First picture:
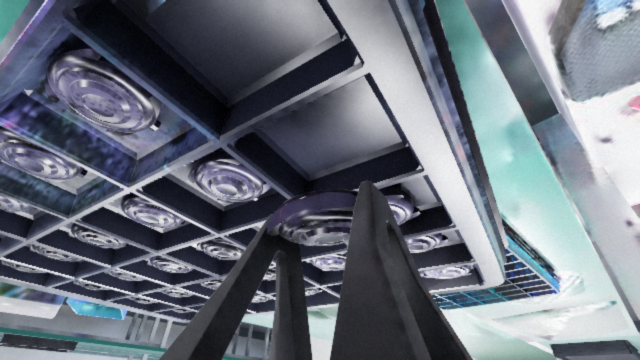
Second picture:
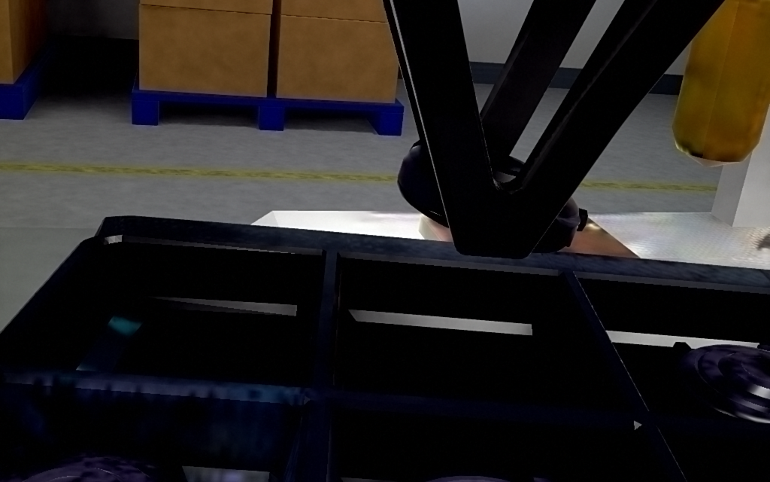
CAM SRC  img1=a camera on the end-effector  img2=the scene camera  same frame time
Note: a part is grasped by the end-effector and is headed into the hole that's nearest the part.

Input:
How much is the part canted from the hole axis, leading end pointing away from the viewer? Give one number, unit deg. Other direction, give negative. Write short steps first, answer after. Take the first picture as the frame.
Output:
If it were straight, the part would be seen about 59° from end-on
It's seen about 69° from end-on
Its rear end leans 69 - 59 = 10° away from the viewer, so its leading end points toward the viewer
Answer: -10
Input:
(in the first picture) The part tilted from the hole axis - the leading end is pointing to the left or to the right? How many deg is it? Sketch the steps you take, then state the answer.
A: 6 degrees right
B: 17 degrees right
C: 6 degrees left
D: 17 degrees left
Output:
Leading end at (326, 208)
10 mm back along its center line: (329, 233)
If it were straight, that would be at (326, 231)
The difference has a component of 3.0 px to the right
At about 2.63 px/mm, that's 3.0 / 2.63 = 1.1 mm
Its rear end leans asin(1.1 / 10) = 6° that way, so its leading end points to the left
Answer: C
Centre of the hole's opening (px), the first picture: (328, 158)
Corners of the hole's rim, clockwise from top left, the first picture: (225, 145), (369, 73), (424, 171), (305, 207)
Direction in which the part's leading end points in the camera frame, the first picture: [-0.08, -0.89, 0.45]
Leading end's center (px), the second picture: (481, 214)
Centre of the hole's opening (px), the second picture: (464, 319)
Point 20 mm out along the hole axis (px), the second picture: (476, 239)
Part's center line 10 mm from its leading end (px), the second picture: (496, 172)
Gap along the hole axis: 26.1 mm
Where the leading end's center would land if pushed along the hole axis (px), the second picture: (464, 320)
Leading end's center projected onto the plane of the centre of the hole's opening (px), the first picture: (328, 158)
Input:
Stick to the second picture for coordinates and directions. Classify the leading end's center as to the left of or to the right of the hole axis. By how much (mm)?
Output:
Right, 0.2 mm
